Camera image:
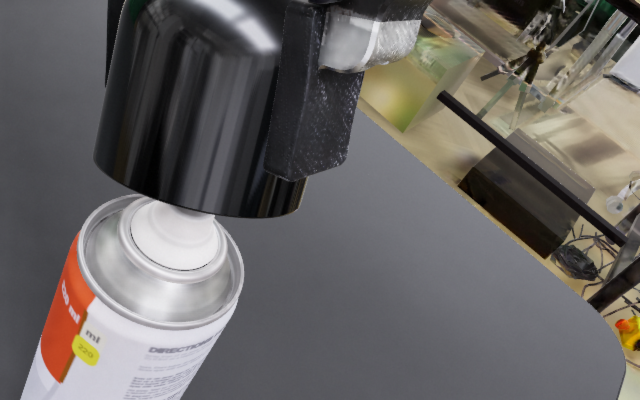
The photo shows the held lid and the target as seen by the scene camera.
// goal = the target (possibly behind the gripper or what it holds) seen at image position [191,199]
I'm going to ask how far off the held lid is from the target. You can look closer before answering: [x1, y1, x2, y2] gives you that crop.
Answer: [10, 0, 400, 390]
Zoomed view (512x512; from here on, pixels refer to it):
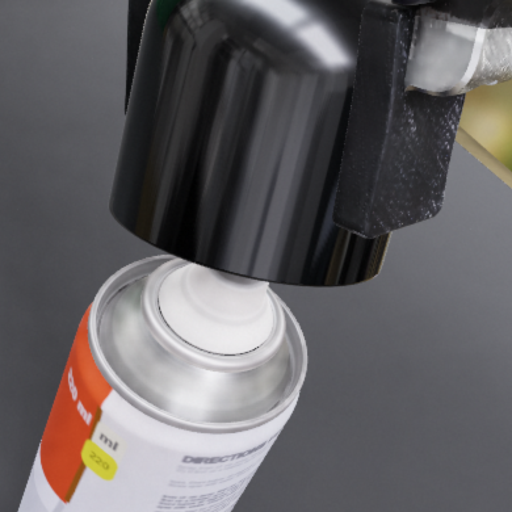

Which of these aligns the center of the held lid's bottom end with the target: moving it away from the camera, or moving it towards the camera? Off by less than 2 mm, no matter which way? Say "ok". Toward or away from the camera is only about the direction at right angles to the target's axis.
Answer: away

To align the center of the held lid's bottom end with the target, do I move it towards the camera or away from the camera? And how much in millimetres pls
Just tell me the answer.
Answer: 7 mm away

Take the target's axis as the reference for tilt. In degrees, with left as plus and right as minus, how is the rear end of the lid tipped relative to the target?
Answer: +11°

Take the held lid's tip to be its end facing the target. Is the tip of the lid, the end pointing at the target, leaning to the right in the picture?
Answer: Yes

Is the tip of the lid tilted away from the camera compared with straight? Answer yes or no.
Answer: no
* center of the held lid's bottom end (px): (250, 231)
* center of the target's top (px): (238, 262)
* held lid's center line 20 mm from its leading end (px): (274, 132)
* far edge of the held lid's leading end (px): (274, 202)
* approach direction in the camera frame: [-0.44, 0.68, 0.59]
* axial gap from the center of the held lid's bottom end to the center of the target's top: 15 mm
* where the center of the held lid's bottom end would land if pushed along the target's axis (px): (226, 283)
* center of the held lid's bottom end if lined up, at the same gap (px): (262, 211)
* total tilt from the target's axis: 25°
